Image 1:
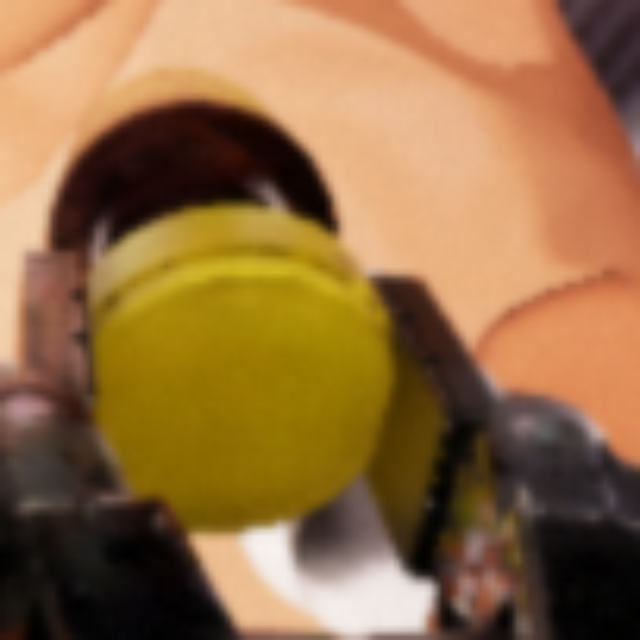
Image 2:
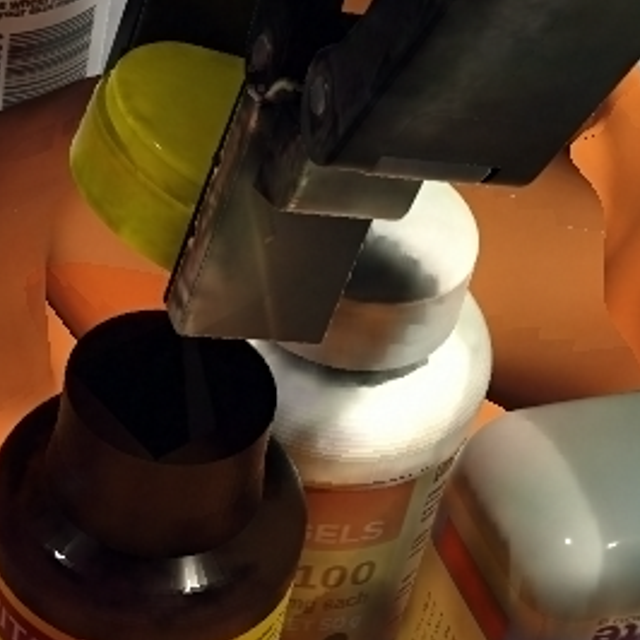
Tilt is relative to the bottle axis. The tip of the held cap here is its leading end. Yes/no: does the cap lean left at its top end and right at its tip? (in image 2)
no
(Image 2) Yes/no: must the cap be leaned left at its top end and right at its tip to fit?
yes
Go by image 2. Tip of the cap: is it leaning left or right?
Left.
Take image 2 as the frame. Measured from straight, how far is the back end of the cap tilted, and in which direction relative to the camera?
11.9°, away from the camera
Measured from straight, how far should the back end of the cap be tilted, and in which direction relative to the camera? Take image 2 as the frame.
11.9°, toward the camera
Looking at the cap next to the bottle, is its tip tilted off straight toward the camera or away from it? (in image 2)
Its tip is tilted off toward the camera.
